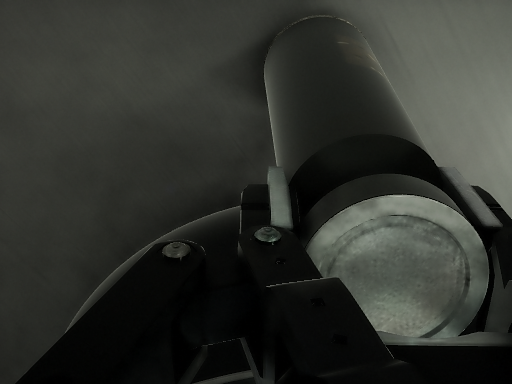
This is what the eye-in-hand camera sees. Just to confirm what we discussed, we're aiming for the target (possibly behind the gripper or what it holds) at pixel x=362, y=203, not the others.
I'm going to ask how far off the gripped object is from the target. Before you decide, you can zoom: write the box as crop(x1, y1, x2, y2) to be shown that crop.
crop(220, 94, 510, 384)
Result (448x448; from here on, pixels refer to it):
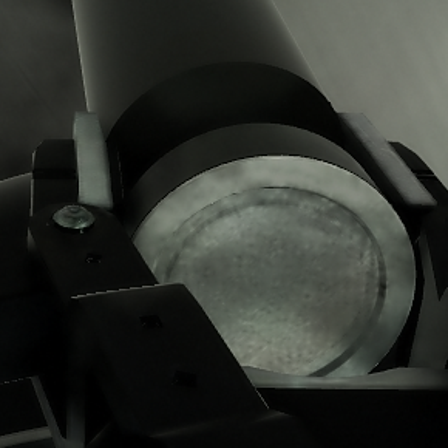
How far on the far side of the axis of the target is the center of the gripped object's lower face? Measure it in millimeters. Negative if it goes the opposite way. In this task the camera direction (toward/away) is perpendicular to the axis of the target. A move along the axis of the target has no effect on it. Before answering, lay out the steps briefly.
Leading end at [247, 250], target at [220, 168]
Gap along the axis ≈ 18.6 mm
Pushed straight on, it lands at [224, 178]
Its miss has a component of 10.3 px farther from the camera
Scale that way ≈ 4.82 px/mm
Offset = 10.3 / 4.82 = 2.1 mm
Answer: 2.1
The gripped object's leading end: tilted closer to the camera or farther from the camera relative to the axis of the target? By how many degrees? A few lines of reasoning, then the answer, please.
Leading end at [247, 250]
10 mm back along its center line: [261, 284]
If it were straight, that would be at [262, 296]
The difference has a component of 11.2 px closer to the camera
At about 5.18 px/mm, that's 11.2 / 5.18 = 2.2 mm
Its rear end leans asin(2.2 / 10) = 13° that way, so its leading end points farther from the camera
Answer: 13° farther
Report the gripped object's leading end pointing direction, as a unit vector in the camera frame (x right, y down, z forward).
[0.01, -0.37, 0.93]
